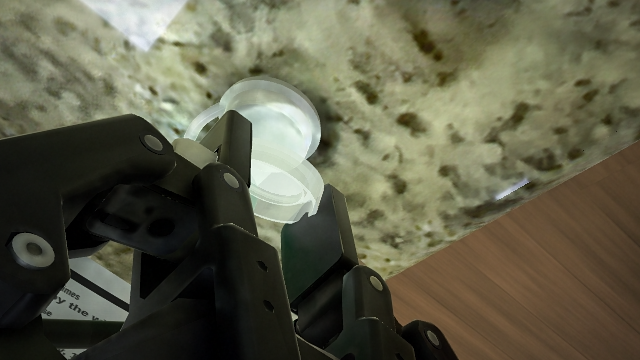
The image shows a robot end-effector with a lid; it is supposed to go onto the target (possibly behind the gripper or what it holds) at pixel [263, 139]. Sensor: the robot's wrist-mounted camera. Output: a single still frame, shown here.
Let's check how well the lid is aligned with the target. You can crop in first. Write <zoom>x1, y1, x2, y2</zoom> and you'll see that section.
<zoom>150, 50, 380, 280</zoom>
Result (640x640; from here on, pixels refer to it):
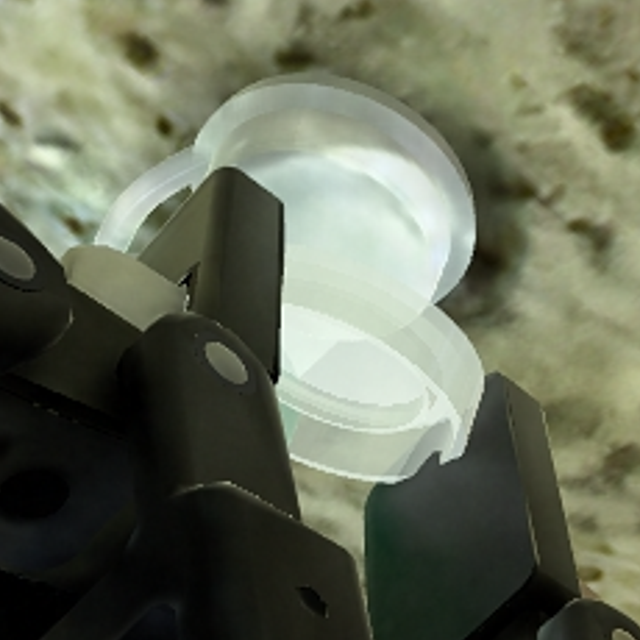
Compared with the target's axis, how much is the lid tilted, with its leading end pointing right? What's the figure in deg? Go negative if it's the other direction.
4
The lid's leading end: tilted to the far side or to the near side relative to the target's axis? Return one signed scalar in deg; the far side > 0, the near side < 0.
-18
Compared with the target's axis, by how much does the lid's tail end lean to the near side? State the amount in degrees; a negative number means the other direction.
-18
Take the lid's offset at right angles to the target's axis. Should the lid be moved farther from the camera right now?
No
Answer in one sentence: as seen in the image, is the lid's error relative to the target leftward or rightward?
Its error is rightward.
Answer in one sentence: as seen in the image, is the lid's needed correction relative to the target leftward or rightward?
Its needed correction is leftward.
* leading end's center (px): (340, 338)
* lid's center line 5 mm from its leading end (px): (322, 378)
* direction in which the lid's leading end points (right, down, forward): [0.33, -0.80, 0.49]
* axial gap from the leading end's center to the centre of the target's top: 10 mm
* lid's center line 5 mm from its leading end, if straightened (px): (328, 370)
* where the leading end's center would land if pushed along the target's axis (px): (362, 279)
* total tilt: 19°
